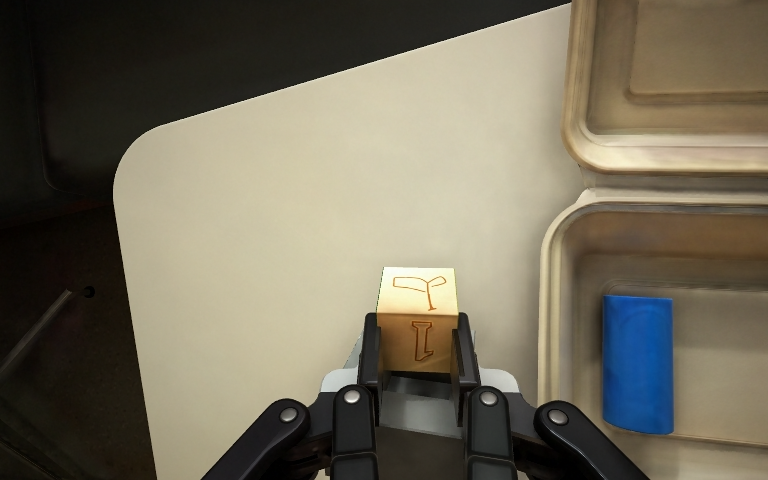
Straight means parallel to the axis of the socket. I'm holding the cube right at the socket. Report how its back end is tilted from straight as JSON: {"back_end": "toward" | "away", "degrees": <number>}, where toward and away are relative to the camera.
{"back_end": "toward", "degrees": 8}

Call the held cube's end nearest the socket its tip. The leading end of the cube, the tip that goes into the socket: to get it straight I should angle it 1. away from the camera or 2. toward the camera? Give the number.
2

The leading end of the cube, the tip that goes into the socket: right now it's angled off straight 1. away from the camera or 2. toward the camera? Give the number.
1

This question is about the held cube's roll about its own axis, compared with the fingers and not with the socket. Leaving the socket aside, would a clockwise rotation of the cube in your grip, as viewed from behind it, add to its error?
Yes

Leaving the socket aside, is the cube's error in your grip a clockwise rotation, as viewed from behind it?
Yes

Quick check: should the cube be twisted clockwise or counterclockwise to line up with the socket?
clockwise

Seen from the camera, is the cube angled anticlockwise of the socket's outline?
Yes
